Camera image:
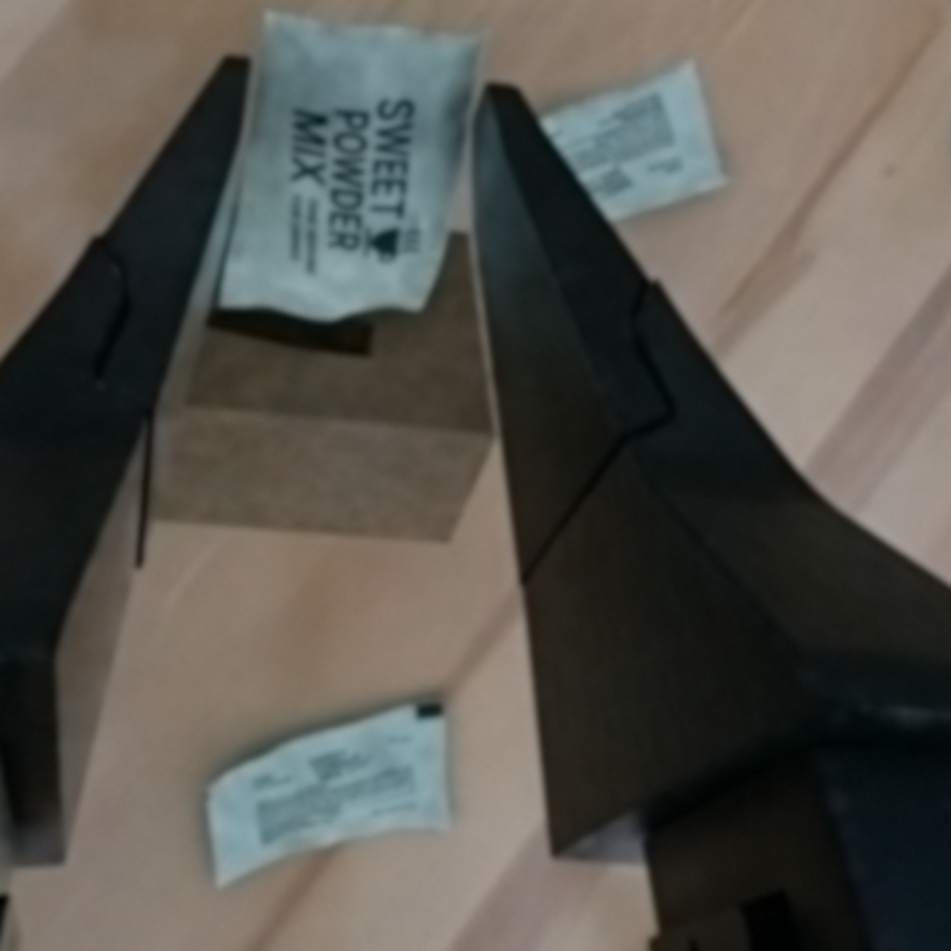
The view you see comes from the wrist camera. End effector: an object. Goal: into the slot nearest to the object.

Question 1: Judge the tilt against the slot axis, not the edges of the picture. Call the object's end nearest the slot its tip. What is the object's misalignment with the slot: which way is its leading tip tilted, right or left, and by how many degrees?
Right, 1.7 degrees
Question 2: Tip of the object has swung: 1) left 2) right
2
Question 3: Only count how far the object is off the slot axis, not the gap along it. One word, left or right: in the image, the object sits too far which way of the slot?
right
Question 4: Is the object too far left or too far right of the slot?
right
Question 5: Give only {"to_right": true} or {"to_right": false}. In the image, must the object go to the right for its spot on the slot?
{"to_right": false}
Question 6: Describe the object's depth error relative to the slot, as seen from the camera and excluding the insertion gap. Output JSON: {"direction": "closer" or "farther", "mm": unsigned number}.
{"direction": "closer", "mm": 2}
